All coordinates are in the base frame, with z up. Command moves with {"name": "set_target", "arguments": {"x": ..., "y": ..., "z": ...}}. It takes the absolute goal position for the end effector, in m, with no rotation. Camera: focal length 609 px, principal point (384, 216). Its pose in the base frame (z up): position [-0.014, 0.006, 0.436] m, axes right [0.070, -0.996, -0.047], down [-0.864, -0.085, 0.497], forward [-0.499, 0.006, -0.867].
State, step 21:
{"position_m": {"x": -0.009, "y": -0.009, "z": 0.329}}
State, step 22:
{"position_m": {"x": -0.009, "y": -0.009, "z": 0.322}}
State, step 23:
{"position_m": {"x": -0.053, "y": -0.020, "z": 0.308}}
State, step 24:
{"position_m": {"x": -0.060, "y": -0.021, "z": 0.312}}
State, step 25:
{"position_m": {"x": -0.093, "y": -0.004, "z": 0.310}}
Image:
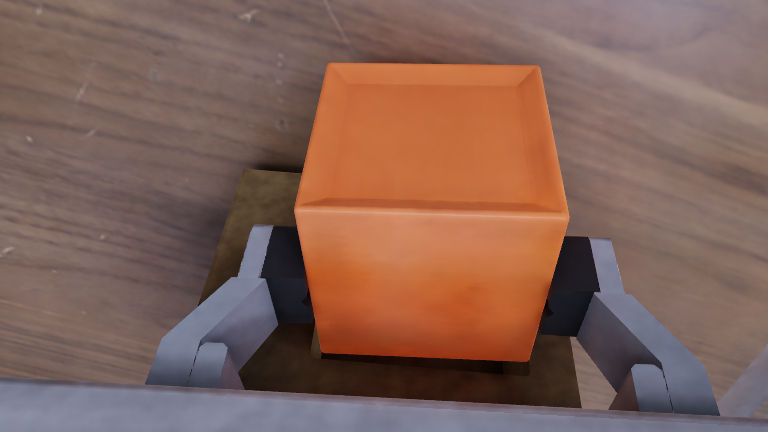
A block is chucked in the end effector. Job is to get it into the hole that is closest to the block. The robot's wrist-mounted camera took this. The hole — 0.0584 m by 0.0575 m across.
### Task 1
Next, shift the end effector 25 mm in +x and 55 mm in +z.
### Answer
{"name": "set_target", "arguments": {"x": -0.068, "y": -0.004, "z": 0.365}}

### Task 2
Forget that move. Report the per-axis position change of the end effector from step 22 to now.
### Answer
{"x": -0.084, "y": 0.005, "z": -0.012}
